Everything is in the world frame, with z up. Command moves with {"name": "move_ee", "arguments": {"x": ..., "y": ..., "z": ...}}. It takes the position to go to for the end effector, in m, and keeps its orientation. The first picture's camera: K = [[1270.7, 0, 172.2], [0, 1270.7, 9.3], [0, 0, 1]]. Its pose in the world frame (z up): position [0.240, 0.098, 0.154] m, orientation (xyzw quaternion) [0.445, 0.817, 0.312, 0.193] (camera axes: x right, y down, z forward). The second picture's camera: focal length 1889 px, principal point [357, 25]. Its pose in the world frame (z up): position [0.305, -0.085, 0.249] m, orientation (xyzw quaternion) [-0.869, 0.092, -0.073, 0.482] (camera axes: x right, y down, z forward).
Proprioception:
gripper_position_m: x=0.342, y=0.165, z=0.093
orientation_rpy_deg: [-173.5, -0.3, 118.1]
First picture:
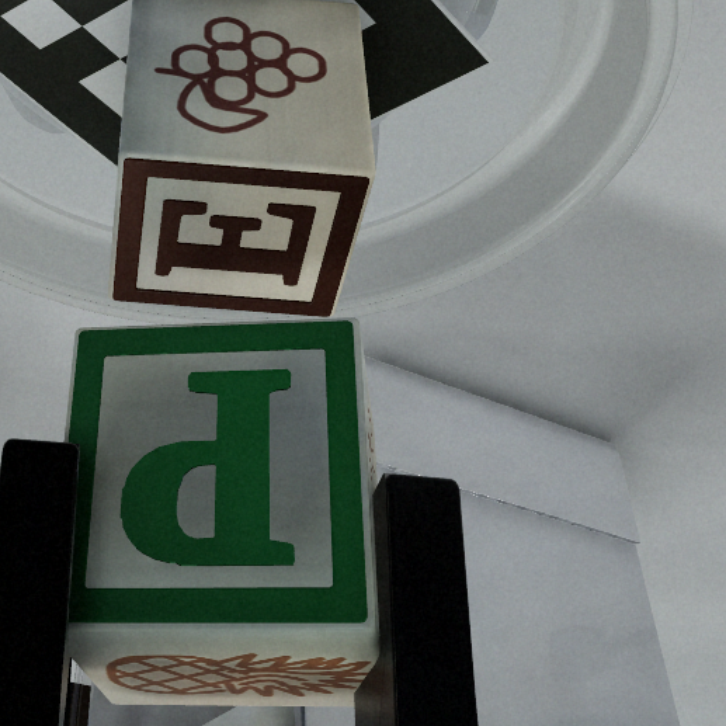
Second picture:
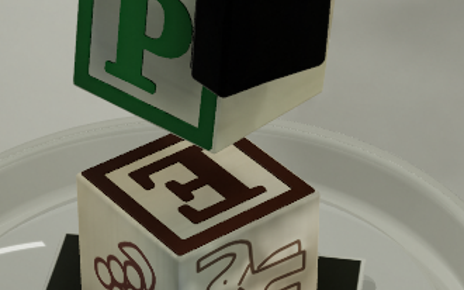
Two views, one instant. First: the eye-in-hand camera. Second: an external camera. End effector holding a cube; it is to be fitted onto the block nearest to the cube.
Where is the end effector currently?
x=0.342, y=0.165, z=0.093
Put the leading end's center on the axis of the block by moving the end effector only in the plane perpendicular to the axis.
{"name": "move_ee", "arguments": {"x": 0.342, "y": 0.165, "z": 0.093}}
